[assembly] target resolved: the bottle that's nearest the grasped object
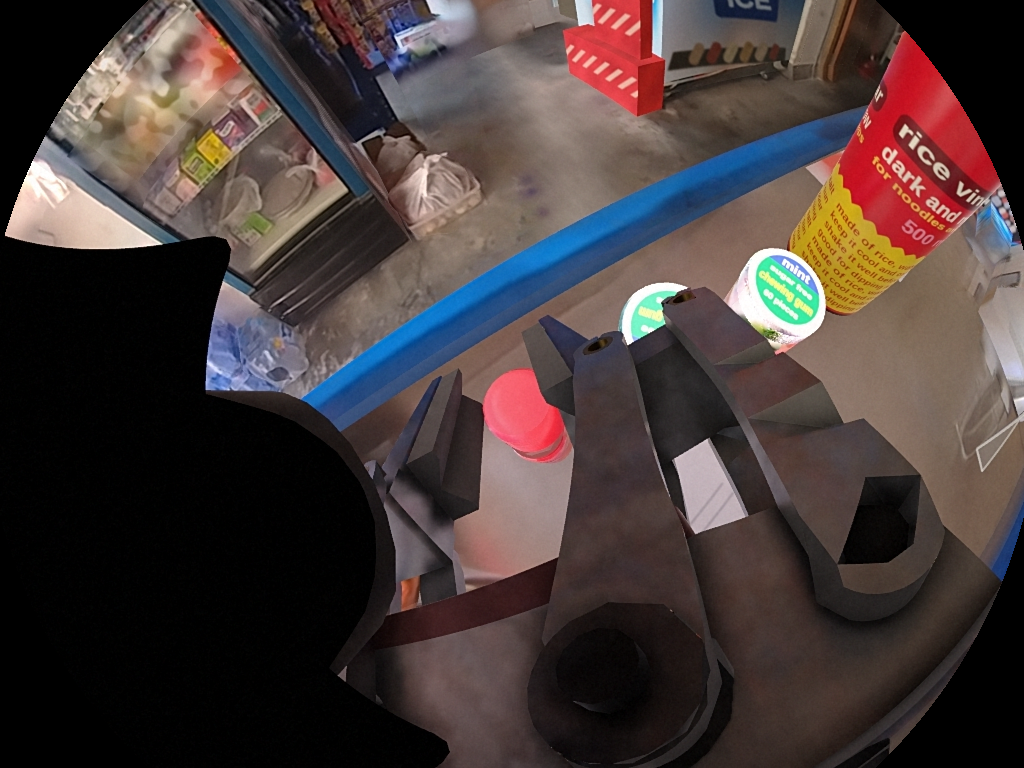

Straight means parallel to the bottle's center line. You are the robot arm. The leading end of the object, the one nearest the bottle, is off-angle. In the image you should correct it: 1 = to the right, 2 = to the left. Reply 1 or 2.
2

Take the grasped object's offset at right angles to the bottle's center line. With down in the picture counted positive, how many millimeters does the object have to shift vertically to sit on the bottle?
3 mm

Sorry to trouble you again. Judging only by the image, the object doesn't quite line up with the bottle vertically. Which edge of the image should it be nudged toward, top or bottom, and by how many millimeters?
Bottom, 3 mm

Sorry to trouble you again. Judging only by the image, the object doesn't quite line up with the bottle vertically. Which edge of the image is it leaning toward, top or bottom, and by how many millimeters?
Top, 3 mm

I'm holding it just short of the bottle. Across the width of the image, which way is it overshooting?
To the right.

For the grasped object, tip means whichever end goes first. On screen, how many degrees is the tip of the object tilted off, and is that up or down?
9°, down
